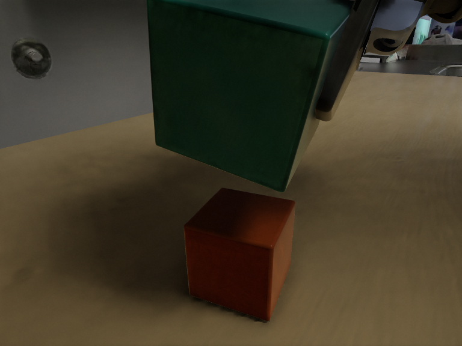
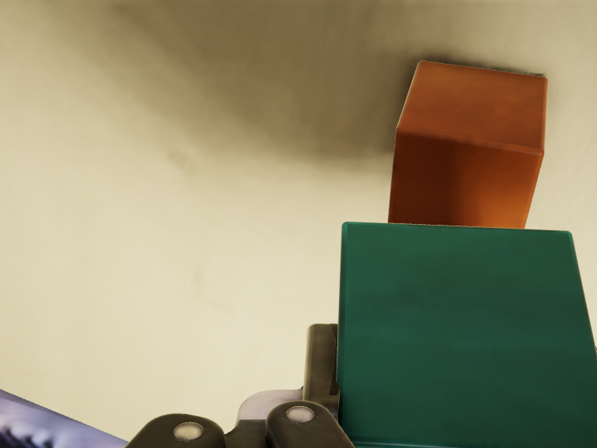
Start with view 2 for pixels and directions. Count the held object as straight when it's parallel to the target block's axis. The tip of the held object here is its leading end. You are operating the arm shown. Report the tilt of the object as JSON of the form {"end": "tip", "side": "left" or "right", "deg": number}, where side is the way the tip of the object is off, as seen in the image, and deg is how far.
{"end": "tip", "side": "left", "deg": 12}
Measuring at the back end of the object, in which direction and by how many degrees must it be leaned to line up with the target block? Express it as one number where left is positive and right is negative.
+12°
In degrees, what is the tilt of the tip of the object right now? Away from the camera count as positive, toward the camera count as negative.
-12°
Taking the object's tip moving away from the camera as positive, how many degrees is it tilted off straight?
-12°
